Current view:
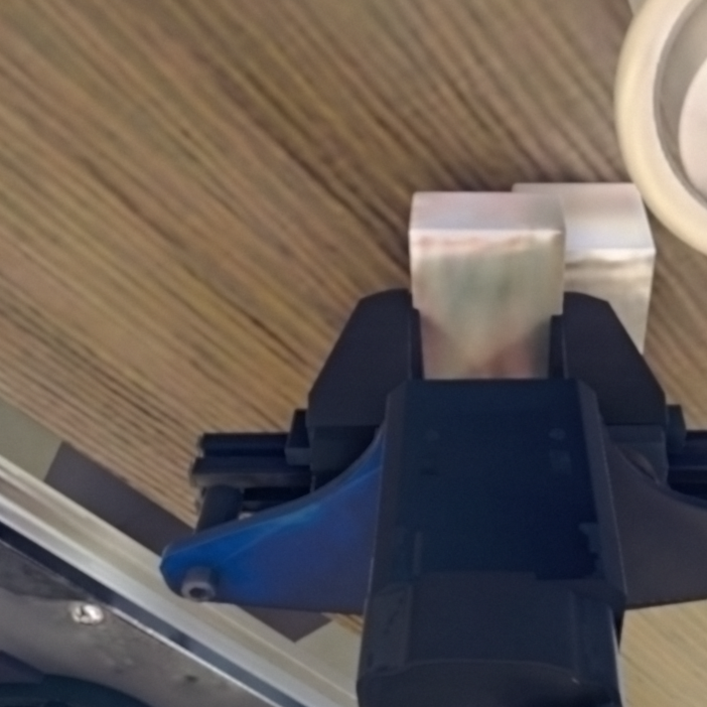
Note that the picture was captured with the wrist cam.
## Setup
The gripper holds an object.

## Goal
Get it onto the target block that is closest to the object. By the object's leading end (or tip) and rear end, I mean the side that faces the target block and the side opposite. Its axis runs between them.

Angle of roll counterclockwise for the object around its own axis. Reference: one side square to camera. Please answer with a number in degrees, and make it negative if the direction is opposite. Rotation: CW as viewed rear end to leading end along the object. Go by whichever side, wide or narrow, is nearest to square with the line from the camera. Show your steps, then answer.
Across its leading end, its midline runs from x=419, y=317 to x=555, y=317
Square to the camera, that would run from x=419, y=317 to x=555, y=316
So it's rolled about 1° clockwise
=> -1

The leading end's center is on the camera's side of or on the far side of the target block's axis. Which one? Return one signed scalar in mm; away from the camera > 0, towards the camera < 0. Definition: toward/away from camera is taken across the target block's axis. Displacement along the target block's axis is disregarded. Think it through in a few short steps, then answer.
Leading end at x=487, y=317, target block at x=582, y=307
Gap along the axis ≈ 0.2 mm
Pushed straight on, it lands at x=487, y=316
Its miss has a component of 1.9 px away from the camera
Scale that way ≈ 3.87 px/mm
Offset = 1.9 / 3.87 = 0.5 mm
=> 0.5

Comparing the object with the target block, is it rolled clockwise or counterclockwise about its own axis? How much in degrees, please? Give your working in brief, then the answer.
Across its leading end, its midline runs from x=419, y=317 to x=555, y=317
Matched to the target block, that would run from x=419, y=317 to x=555, y=317
So it's rolled about 0°
=> 0°
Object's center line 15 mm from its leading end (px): x=487, y=360
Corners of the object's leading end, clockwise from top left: x=413, y=190, x=562, y=191, x=549, y=422, x=424, y=423
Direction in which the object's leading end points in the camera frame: [-0.03, -0.63, 0.78]
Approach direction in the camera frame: [-0.03, -0.63, 0.77]
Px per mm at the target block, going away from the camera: 3.9
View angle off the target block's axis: 35°
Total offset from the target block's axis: 20.1 mm
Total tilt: 0°
